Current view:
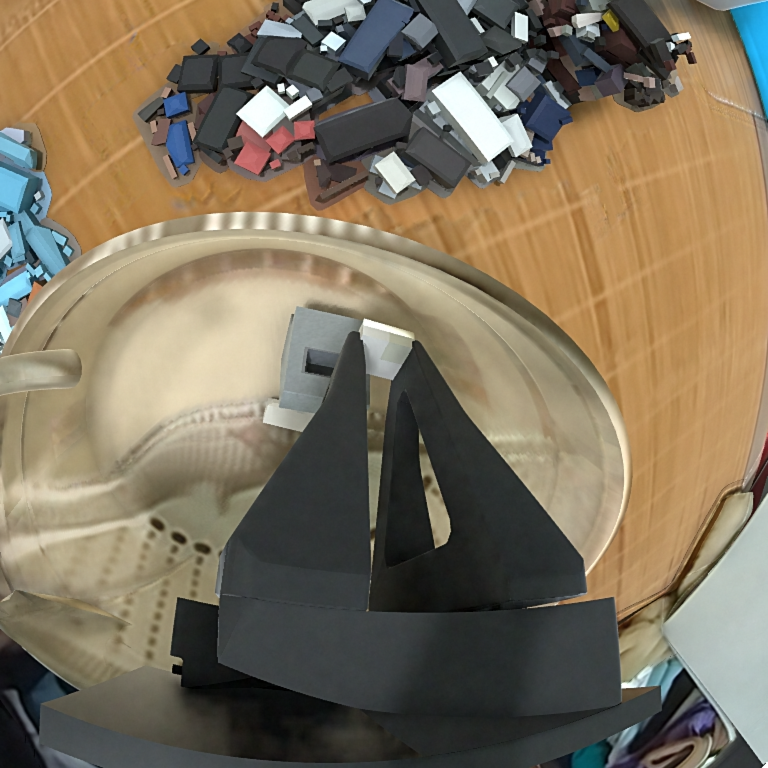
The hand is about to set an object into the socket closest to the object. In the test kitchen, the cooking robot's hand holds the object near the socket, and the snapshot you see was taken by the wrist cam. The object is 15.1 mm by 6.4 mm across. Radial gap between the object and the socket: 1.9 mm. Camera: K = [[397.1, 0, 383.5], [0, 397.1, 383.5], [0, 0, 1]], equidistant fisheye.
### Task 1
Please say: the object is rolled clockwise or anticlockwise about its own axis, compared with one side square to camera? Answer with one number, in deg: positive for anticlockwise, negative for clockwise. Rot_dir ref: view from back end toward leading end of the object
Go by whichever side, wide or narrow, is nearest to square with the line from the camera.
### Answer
18

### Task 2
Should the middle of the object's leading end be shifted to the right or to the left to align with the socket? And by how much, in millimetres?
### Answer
Left, 12.0 mm

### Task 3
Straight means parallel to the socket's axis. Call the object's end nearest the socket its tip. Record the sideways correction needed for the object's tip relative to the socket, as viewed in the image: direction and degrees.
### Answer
Left, 2°

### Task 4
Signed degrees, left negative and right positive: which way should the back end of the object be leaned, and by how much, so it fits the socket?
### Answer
+2°

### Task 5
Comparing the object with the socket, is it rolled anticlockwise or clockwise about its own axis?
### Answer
Clockwise

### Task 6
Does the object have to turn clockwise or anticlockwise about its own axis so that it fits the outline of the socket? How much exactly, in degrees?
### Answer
Anticlockwise, 4 degrees
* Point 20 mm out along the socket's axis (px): (347, 331)
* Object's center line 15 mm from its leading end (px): (389, 333)
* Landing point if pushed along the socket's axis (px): (351, 400)

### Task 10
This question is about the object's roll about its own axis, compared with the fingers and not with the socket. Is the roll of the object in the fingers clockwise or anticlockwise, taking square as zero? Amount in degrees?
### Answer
Clockwise, 1 degree

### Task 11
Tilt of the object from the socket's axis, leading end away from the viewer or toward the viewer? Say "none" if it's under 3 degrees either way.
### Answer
Toward

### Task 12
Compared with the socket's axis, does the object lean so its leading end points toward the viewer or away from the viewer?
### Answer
Toward

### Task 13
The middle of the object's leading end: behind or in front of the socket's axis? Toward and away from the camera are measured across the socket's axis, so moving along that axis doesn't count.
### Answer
In front
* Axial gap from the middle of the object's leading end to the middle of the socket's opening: 21.9 mm
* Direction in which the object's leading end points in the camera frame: [-0.34, 0.57, 0.75]
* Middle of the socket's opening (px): (331, 364)
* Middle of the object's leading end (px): (372, 366)
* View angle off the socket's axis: 36 degrees
